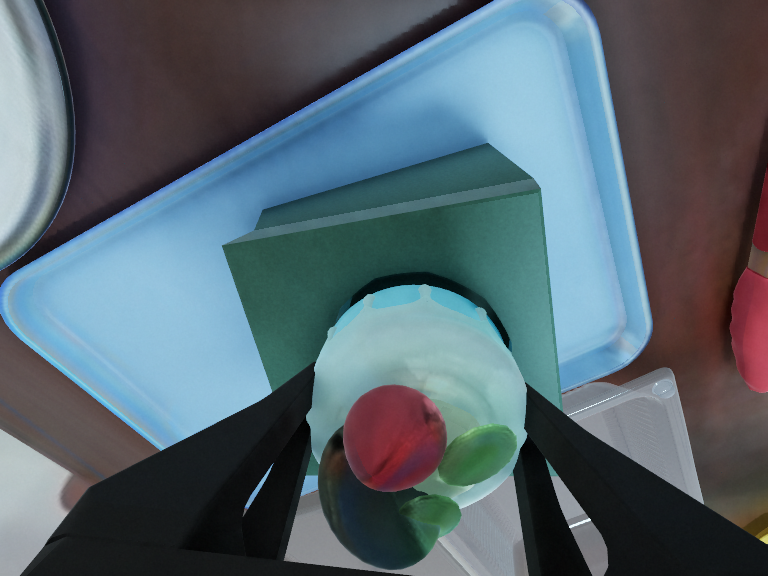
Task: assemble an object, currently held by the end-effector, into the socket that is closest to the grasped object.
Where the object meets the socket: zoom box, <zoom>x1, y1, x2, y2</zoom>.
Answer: <zoom>240, 136, 680, 576</zoom>
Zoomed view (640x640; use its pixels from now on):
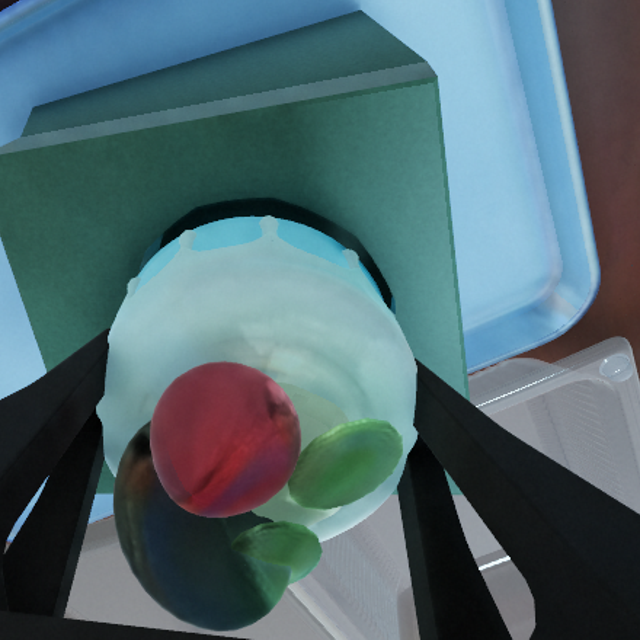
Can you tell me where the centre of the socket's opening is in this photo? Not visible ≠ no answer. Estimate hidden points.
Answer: (258, 322)
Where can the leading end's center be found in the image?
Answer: (253, 342)
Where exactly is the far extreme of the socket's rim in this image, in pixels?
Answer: (227, 423)
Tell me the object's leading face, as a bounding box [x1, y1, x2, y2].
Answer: [120, 216, 389, 451]
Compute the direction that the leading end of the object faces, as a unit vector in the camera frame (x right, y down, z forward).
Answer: [0.06, -0.33, 0.94]
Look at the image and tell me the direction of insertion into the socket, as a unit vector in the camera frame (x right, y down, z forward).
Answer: [0.23, -0.36, 0.91]
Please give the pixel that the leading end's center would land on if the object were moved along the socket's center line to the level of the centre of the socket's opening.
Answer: (258, 324)
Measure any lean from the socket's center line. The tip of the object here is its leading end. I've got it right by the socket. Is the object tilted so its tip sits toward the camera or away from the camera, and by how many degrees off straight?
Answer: Tip away from the camera, 4°
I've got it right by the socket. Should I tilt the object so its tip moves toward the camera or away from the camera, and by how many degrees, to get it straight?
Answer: Tip toward the camera, 4°
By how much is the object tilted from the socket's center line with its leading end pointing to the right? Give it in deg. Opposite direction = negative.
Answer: -9
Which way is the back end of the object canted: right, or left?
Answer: It's canted right.
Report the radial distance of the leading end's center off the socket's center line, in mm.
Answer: 0.5 mm
